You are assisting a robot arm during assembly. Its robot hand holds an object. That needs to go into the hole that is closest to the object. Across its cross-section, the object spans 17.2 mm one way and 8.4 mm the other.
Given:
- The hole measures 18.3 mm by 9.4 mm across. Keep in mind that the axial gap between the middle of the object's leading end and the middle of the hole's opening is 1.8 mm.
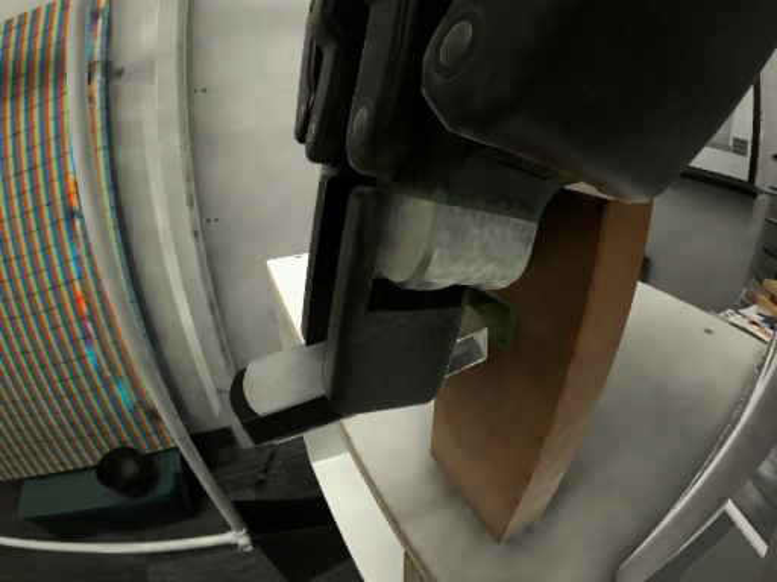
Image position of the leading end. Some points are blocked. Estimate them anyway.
(476,319)
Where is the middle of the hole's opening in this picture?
(481,310)
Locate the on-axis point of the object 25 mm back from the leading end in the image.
(377,358)
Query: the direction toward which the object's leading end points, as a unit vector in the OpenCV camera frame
[0.90, -0.30, 0.31]
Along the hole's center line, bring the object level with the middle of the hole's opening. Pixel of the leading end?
(482,317)
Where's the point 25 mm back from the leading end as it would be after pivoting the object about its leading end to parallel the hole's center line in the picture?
(376,346)
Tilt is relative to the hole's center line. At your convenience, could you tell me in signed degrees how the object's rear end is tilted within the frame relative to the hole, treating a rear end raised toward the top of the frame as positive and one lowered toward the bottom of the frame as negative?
-5.8°
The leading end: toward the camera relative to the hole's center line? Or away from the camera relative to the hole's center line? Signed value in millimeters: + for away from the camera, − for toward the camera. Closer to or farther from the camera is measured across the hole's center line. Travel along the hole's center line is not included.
0.4
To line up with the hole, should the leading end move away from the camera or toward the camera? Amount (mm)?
0.4 mm toward
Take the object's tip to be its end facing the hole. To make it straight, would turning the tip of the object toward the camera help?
No
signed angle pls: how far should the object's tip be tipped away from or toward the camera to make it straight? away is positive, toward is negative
+3.8°
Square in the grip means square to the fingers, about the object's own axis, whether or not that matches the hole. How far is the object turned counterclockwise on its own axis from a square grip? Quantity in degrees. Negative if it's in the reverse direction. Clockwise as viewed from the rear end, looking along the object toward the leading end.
0.3
